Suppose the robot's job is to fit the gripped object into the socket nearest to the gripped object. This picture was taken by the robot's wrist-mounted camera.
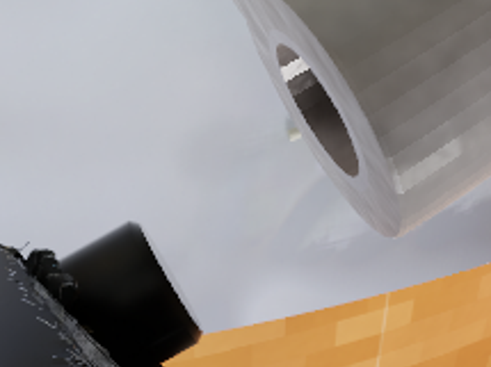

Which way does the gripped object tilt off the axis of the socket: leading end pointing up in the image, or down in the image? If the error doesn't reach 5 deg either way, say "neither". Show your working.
Leading end at (171, 276)
10 mm back along its center line: (102, 315)
If it were straight, that would be at (103, 313)
The difference has a component of 1.0 px down in the image
At about 7.75 px/mm, that's 1.0 / 7.75 = 0.1 mm
Its rear end leans asin(0.1 / 10) = 1° that way, so its leading end points up in the image
Answer: neither
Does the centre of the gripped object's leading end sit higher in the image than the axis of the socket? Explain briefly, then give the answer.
Leading end at (171, 276), socket at (316, 111)
Gap along the axis ≈ 26.8 mm
Pushed straight in, it lands at (353, 170)
Its miss has a component of 70.1 px down in the image
Scale that way ≈ 7.77 px/mm
Offset = 70.1 / 7.77 = 9.0 mm
Answer: no
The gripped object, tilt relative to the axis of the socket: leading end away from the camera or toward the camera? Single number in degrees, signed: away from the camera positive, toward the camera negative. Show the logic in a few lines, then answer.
Leading end at (171, 276)
10 mm back along its center line: (102, 315)
If it were straight, that would be at (103, 313)
The difference has a component of 1.1 px toward the camera
At about 1.86 px/mm, that's 1.1 / 1.86 = 0.6 mm
Its rear end leans asin(0.6 / 10) = 3° that way, so its leading end points away from the camera
Answer: 3
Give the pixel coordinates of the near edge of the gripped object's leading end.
(169, 282)
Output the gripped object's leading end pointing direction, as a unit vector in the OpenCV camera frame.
[0.86, -0.50, 0.02]
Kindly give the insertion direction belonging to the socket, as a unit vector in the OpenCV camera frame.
[0.86, -0.50, -0.04]
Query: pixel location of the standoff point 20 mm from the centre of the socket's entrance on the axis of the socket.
(183, 189)
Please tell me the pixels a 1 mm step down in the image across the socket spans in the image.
7.7
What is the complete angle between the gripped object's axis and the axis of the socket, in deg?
4 deg
